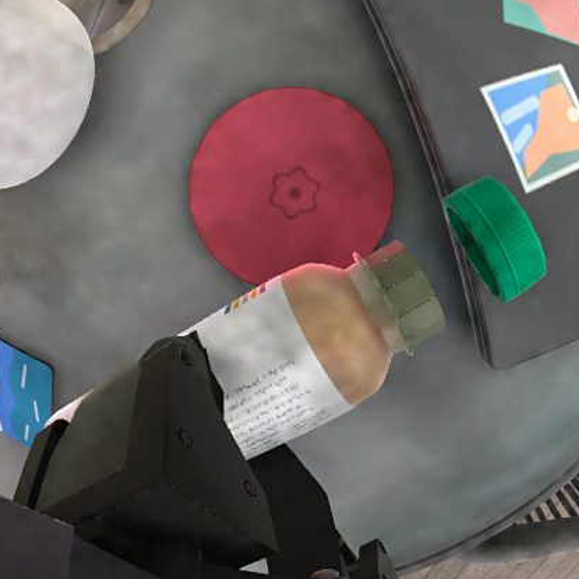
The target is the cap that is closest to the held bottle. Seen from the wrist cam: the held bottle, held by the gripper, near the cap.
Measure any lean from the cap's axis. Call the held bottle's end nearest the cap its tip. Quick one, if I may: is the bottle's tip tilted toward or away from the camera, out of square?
Away
